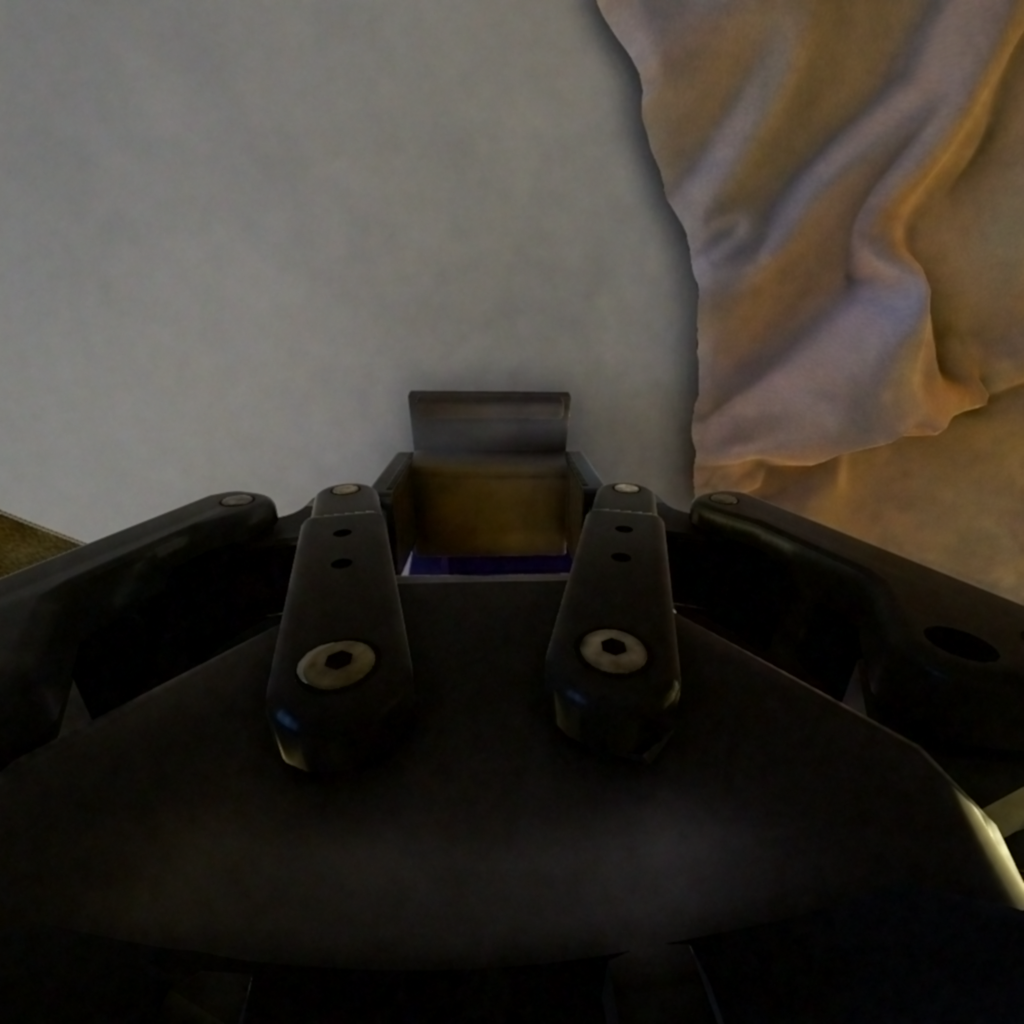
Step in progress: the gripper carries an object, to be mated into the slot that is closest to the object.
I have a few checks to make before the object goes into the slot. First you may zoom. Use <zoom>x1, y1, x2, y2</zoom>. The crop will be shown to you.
<zoom>260, 230, 640, 610</zoom>
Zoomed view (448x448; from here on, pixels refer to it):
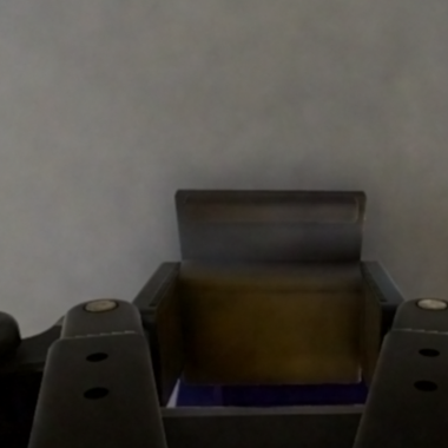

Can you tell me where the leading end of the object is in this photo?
(272, 361)

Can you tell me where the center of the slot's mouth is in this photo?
(299, 375)

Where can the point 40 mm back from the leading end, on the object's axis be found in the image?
(272, 216)

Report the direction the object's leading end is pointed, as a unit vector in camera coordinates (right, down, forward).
[-0.03, 0.81, 0.58]

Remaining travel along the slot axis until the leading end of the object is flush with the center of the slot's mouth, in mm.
3.1 mm

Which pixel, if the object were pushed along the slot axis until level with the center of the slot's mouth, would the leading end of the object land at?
(272, 370)

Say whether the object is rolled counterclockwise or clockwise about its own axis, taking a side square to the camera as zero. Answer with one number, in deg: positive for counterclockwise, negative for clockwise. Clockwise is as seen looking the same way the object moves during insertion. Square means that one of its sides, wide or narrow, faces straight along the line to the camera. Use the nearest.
1

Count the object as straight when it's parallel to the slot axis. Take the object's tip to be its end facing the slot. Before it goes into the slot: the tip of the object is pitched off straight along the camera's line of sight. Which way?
Toward the lens

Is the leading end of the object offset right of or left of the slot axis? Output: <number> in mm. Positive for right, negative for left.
-7.2

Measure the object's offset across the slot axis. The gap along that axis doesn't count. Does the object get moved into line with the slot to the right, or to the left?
right

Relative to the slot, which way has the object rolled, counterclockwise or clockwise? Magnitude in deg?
0°

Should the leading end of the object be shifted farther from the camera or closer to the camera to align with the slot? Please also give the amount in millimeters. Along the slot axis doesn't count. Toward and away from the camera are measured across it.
closer, 1.7 mm

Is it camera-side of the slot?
No.
